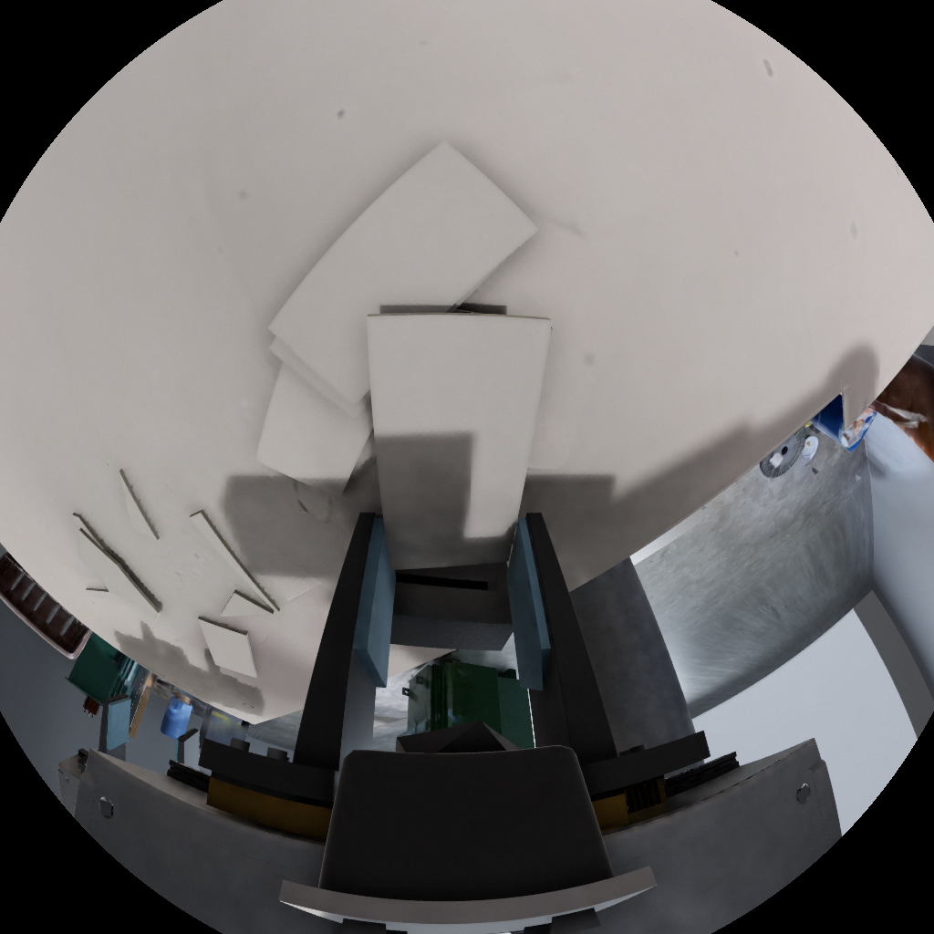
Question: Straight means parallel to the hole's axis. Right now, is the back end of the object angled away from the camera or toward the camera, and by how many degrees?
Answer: Toward the camera, 2.5 degrees
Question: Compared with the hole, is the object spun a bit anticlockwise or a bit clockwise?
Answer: anticlockwise
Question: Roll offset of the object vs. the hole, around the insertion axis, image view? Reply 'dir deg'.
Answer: ccw 6.1
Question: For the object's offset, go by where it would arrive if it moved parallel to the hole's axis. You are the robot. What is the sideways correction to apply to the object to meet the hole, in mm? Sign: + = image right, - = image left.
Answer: -3.4 mm
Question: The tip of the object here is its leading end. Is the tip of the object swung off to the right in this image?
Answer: Yes.
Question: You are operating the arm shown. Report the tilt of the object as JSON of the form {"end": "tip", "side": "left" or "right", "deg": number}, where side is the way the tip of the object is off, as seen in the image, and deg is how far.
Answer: {"end": "tip", "side": "right", "deg": 7.9}
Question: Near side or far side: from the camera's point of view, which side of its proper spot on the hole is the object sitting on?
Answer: Near side
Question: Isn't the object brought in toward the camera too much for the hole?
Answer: Yes
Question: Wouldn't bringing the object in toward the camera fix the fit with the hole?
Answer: No
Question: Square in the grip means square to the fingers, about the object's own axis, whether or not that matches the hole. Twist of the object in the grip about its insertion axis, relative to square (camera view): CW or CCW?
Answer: CCW
